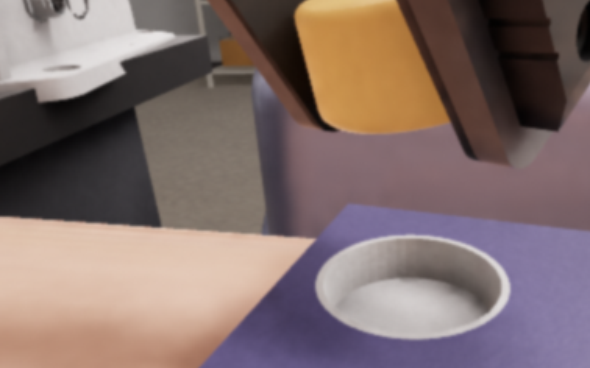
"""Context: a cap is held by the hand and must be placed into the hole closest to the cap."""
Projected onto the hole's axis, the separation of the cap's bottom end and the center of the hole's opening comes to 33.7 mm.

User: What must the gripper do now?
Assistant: Swing the cap's top 10° right and 5° away from the camera, pivoting on its lower end. Move the cap 0.8 mm left. Then guide it straight in.
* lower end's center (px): (417, 94)
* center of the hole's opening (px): (411, 279)
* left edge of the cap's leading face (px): (321, 112)
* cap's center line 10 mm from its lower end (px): (406, 28)
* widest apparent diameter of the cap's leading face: 204 px
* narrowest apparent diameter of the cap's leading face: 66 px
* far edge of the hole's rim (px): (411, 238)
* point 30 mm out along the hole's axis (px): (412, 118)
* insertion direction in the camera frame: [0.04, 0.88, 0.47]
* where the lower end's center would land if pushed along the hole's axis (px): (415, 280)
